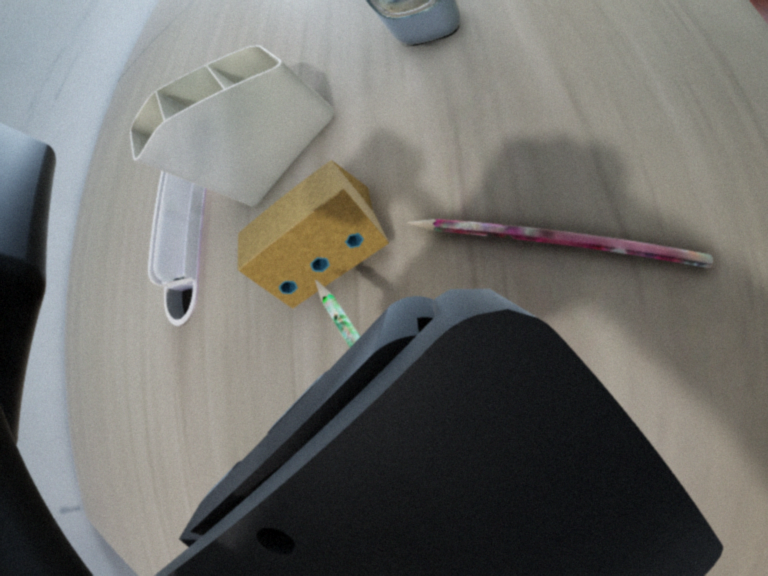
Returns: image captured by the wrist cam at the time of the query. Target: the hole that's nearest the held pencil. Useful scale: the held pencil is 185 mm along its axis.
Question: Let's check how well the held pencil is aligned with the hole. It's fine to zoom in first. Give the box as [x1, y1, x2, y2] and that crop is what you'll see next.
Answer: [270, 230, 370, 330]
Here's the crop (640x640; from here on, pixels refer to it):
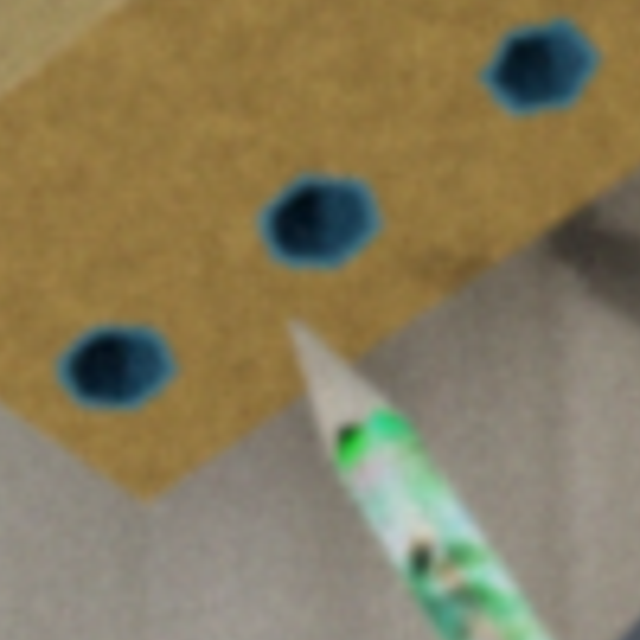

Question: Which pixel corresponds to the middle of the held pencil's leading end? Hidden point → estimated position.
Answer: (294, 323)

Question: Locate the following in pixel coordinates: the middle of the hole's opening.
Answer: (320, 222)

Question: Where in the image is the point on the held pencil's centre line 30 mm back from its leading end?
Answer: (426, 533)

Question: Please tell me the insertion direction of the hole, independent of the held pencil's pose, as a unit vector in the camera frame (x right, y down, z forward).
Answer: [-0.30, -0.70, 0.65]

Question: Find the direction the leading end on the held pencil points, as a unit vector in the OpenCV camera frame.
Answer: [-0.48, -0.56, 0.68]

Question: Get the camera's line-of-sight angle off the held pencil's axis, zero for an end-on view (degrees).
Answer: 40 degrees

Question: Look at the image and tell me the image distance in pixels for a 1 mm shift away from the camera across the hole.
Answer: 8.0

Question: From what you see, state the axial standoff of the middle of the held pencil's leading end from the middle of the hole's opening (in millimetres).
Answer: 14.4 mm

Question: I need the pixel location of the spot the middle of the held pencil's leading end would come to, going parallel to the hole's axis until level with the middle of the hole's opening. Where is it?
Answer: (269, 215)

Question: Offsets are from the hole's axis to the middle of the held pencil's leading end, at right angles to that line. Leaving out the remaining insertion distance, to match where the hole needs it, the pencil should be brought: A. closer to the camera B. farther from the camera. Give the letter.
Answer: B

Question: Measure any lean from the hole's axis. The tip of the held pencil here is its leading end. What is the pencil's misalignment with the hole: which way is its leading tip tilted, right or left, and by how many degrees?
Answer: Left, 12 degrees

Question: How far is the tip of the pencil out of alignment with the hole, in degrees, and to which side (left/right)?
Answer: 12 degrees, left

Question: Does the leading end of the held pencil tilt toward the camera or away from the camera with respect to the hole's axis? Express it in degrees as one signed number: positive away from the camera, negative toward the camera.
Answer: 6

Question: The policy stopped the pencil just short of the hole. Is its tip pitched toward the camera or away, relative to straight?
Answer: Its tip is pitched away from the camera.
